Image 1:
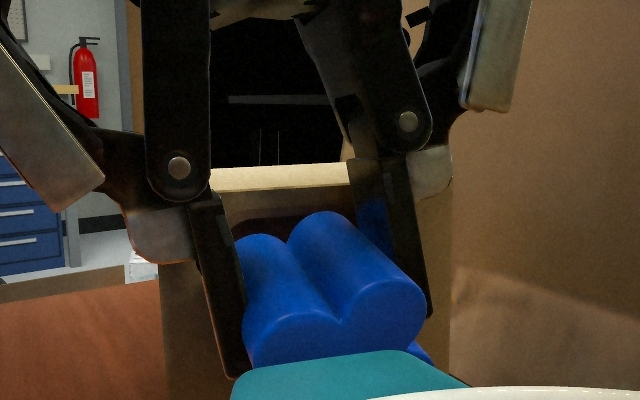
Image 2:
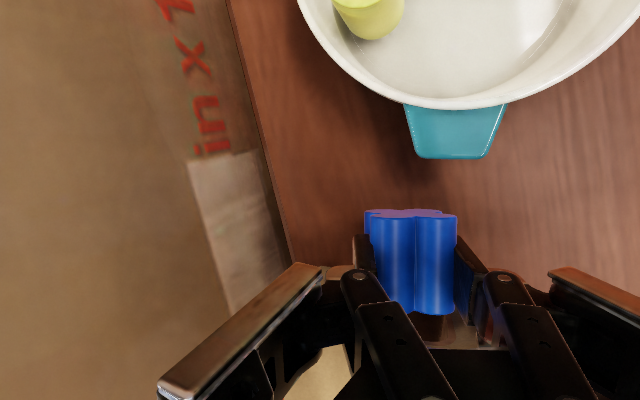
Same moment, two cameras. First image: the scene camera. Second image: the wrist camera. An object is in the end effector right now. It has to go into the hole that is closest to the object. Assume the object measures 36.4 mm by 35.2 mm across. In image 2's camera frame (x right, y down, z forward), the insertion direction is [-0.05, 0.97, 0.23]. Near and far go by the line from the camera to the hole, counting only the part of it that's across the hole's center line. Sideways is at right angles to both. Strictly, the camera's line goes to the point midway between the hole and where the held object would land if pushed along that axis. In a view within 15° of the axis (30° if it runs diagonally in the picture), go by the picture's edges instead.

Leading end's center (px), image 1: (295, 283)
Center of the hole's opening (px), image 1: (289, 280)
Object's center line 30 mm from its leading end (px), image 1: (335, 345)
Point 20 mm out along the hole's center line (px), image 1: (304, 306)
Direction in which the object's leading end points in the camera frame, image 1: [-0.32, -0.31, 0.90]
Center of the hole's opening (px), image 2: (404, 315)
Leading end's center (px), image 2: (406, 301)
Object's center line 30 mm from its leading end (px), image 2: (407, 234)
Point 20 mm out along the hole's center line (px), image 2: (409, 274)
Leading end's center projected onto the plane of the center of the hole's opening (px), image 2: (404, 317)
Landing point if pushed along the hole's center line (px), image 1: (289, 274)
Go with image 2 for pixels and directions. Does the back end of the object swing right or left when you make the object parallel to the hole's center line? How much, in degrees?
Right, 5.4°
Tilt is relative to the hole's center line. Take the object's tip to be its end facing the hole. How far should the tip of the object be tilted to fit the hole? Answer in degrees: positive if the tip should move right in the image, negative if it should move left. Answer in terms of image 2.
-5.4°
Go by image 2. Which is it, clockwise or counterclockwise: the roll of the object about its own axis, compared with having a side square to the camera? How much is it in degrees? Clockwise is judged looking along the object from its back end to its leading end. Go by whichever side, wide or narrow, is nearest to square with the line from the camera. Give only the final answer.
Counterclockwise, 16.0°
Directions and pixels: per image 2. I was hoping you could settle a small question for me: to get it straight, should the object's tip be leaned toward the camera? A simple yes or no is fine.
No
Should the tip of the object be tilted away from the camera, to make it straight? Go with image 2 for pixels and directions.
Yes
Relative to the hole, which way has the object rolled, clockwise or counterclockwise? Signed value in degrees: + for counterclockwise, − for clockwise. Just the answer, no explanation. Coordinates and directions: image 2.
+13.8
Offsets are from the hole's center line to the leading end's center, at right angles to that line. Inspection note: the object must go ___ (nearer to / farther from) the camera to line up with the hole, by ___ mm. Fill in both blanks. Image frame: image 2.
Farther from, 1.7 mm
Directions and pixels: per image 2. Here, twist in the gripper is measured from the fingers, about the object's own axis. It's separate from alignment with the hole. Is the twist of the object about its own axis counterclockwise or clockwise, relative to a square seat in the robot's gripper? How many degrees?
Counterclockwise, 5.3°
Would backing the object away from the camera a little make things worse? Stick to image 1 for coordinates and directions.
No
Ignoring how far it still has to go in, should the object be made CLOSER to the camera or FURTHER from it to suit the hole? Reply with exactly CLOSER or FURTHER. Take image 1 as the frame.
FURTHER
